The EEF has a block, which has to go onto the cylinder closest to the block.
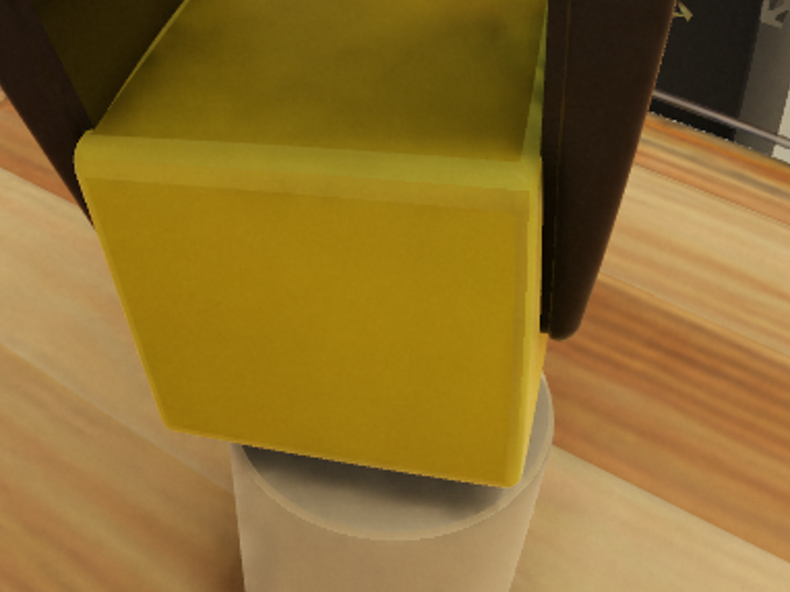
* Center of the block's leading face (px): (379, 332)
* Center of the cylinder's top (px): (392, 396)
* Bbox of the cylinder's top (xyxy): [227, 285, 556, 535]
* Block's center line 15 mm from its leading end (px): (363, 197)
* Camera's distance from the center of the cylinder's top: 8.6 cm
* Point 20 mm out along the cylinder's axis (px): (402, 214)
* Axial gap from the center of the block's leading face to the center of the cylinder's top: 4 mm
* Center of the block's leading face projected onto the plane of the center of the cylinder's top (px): (377, 364)
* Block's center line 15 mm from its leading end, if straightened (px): (383, 193)

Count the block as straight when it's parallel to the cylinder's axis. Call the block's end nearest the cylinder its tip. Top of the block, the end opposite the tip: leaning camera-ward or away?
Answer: Camera-ward

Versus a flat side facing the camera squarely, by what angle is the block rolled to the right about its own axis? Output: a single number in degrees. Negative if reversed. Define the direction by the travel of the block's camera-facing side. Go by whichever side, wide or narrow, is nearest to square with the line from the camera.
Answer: -18

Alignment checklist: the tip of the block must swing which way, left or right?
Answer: left

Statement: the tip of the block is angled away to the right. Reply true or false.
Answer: true

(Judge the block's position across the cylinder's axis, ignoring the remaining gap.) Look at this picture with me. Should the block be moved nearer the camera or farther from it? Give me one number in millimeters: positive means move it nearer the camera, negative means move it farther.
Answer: +4 mm

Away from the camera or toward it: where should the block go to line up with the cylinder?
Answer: Toward it
